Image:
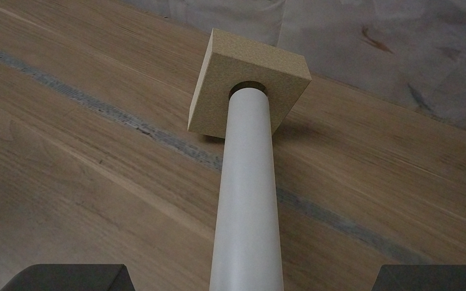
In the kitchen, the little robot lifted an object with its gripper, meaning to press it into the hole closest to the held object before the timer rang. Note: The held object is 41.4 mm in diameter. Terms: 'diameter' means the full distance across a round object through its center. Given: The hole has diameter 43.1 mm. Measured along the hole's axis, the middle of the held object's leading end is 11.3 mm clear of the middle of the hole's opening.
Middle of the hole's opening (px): (248, 97)
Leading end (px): (248, 104)
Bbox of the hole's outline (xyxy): [228, 80, 268, 111]
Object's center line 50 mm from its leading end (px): (248, 136)
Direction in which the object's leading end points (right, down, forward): [0.05, -0.71, 0.71]
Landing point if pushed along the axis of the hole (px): (248, 96)
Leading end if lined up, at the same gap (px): (249, 104)

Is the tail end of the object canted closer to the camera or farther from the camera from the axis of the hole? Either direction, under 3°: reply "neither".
Closer

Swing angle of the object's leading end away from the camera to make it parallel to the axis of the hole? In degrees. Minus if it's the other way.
-8

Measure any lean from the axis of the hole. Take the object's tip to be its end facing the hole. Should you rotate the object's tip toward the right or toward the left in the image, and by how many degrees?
Toward the left, 4°

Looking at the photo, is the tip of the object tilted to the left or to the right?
To the right.
